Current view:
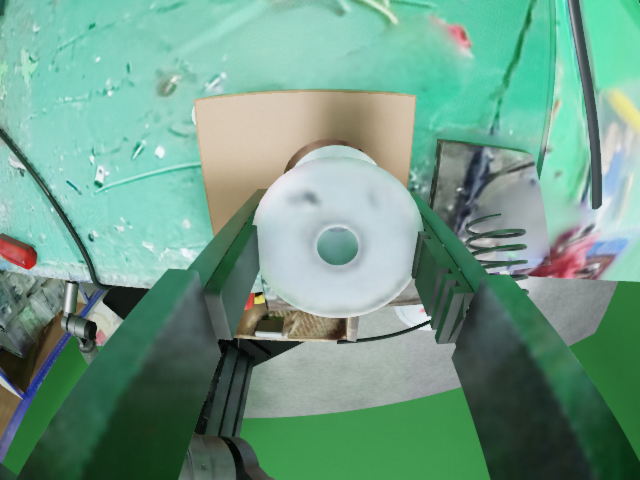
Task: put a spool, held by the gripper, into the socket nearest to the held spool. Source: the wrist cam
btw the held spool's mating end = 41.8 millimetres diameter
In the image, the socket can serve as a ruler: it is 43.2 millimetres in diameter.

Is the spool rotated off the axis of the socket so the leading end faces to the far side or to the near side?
Far side
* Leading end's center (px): x=336, y=196
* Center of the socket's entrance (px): x=330, y=186
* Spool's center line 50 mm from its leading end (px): x=339, y=235
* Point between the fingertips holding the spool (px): x=336, y=208
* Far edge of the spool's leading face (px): x=339, y=243
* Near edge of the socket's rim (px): x=326, y=139
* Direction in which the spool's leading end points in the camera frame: [0.04, -0.34, 0.94]
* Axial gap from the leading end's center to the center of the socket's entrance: 12.4 mm
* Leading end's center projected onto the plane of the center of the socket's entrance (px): x=335, y=185
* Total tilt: 11.1°
